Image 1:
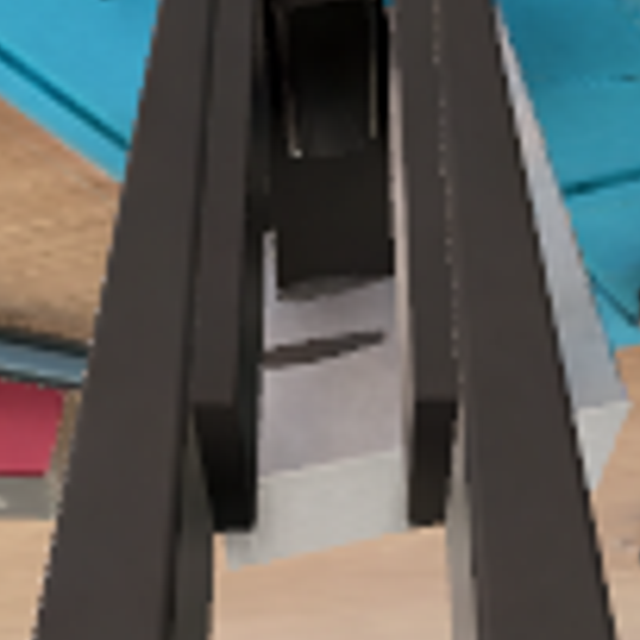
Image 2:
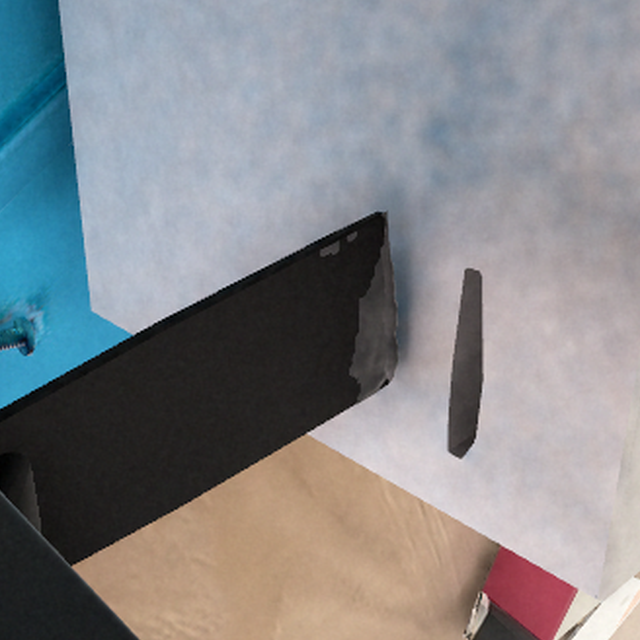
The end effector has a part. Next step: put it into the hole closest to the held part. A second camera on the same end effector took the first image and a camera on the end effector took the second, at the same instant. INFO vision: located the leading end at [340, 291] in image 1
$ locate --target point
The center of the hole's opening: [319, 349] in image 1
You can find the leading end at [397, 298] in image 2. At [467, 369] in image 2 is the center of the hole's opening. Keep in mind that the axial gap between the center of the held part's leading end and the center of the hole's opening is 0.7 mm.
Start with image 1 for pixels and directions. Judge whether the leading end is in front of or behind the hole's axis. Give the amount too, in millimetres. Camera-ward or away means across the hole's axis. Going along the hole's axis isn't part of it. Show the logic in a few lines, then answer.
Image 1: leading end at [340, 291], hole at [319, 349]
Image 2: leading end at [397, 298], hole at [467, 369]
Let g be the gap along the axis, d the offset away from image 1's camera, and s the offset to the right in image 1
s ≈ 2.6 mm
In image 1 it looks 6.3 mm out along the axis: 0.38 g + 0.92 d - 0.02 s = 6.3
In image 2 it looks 1.4 mm out along the axis: 0.73 g + 0.37 d - 0.57 s = 1.4
Solving: g = 0.6 mm, d = 6.7 mm
Answer: 6.7 mm behind

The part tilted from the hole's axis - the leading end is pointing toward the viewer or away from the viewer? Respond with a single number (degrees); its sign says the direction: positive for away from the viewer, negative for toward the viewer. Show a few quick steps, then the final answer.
If it were straight, the part would be seen about 24° from end-on
It's seen about 25° from end-on
Its tail end leans 25 - 24 = 1° away from the viewer, so its leading end points toward the viewer
Answer: -1

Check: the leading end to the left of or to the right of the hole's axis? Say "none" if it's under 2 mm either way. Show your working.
Leading end at [340, 291], hole at [319, 349]
Gap along the axis ≈ 0.7 mm
Pushed straight in, it lands at [340, 293]
Its miss has a component of 22.5 px to the right
Scale that way ≈ 8.76 px/mm
Offset = 22.5 / 8.76 = 2.6 mm
Answer: Right

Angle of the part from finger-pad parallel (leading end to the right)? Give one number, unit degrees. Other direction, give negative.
1

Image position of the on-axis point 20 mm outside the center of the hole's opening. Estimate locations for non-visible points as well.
[316, 271]

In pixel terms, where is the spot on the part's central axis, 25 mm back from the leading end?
[335, 183]

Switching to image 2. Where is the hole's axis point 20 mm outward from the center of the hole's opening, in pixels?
[262, 496]

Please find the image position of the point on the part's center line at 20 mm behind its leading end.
[183, 416]

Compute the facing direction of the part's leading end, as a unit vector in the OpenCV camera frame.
[0.76, -0.41, 0.51]

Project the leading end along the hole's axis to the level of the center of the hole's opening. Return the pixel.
[403, 294]
